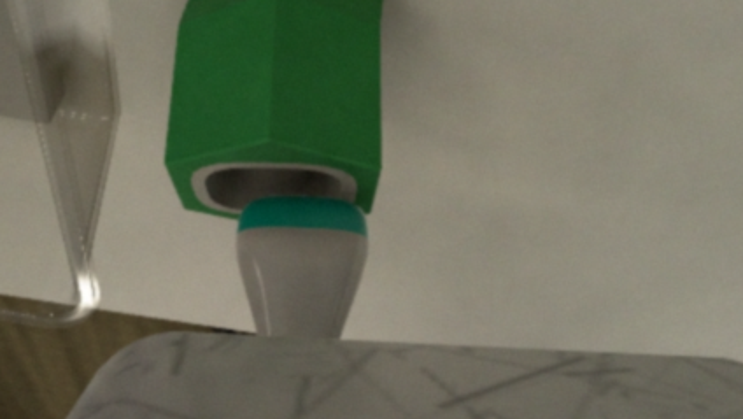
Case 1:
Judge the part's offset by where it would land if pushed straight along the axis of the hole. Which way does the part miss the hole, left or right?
right
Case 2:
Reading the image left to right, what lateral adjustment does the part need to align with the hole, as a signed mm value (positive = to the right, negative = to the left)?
-6.3 mm
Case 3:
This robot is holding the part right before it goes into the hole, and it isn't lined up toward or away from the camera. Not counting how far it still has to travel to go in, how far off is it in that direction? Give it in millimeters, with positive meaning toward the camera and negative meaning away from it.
-1.6 mm
